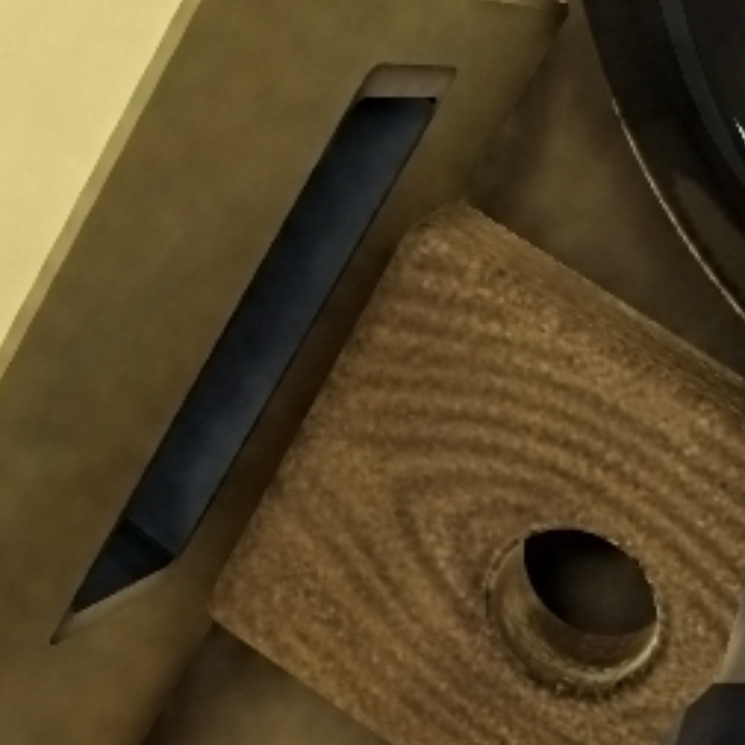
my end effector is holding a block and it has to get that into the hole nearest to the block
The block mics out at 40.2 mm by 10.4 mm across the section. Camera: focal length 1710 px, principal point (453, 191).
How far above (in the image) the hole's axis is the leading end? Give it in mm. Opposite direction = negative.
0
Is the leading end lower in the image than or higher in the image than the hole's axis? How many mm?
0 mm
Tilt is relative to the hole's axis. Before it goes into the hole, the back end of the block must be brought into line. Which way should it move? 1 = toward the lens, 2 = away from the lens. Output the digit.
1
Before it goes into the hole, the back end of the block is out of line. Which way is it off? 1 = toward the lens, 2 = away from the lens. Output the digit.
2
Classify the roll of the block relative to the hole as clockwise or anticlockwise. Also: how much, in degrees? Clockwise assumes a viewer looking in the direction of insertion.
Anticlockwise, 6°
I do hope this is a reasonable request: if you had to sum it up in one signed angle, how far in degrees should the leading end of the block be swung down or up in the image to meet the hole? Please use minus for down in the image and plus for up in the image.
+3°
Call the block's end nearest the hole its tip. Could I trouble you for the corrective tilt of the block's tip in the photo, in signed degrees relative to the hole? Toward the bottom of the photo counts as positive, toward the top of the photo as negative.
-3°
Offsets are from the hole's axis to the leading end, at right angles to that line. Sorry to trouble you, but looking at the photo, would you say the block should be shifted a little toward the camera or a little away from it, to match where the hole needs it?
toward
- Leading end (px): (322, 405)
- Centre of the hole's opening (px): (257, 352)
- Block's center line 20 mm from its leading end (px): (527, 539)
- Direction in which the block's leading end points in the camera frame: [-0.84, -0.52, 0.17]
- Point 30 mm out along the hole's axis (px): (577, 585)
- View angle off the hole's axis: 73°
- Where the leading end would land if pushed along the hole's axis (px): (287, 379)
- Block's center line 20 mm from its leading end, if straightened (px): (519, 548)
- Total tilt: 6°
